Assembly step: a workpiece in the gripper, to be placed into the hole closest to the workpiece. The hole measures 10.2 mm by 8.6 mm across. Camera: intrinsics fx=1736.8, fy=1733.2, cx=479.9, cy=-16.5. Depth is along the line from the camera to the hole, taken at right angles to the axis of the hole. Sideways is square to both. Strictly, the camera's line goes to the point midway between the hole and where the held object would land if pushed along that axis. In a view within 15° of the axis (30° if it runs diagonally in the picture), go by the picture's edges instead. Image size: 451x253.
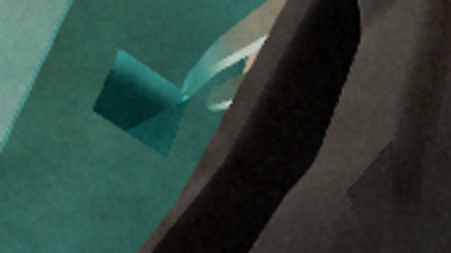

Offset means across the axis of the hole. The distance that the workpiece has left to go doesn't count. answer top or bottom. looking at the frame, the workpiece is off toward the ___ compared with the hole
bottom

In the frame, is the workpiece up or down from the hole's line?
It's down from the line in the frame.

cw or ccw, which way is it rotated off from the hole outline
ccw
